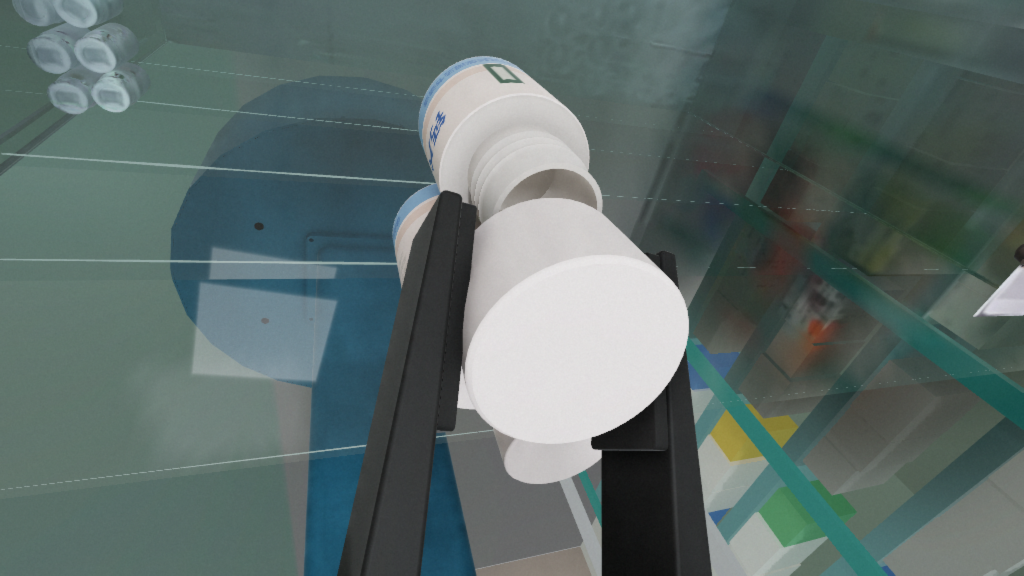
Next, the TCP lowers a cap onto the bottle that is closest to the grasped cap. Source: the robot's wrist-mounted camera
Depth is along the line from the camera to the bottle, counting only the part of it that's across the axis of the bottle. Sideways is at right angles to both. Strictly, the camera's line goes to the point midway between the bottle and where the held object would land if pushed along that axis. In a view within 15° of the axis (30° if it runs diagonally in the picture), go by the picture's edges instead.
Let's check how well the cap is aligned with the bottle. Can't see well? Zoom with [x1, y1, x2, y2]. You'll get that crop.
[340, 50, 720, 430]
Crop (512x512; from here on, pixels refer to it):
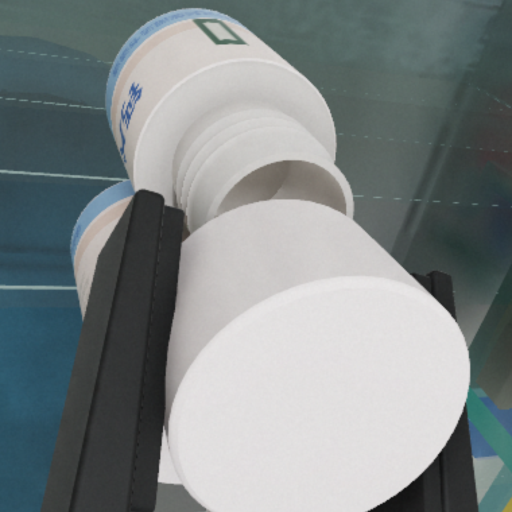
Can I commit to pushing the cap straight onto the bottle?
Not yet. Tilt the cap's tail end 8 degrees to the far side, pivoting on its leading end. Shift the cap 9 mm right and 7 mm to the near side. Then slide it straight on.
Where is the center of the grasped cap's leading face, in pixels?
[269, 318]
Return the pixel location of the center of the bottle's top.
[280, 227]
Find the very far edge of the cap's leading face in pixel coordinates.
[321, 396]
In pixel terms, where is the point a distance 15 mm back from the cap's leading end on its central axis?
[298, 370]
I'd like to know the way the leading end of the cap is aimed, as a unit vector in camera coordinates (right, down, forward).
[-0.23, -0.50, 0.84]
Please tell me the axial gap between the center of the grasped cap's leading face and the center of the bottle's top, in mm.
10
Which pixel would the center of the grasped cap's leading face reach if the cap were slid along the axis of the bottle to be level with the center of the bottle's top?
[251, 285]
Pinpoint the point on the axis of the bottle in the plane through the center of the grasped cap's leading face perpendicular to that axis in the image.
[301, 257]
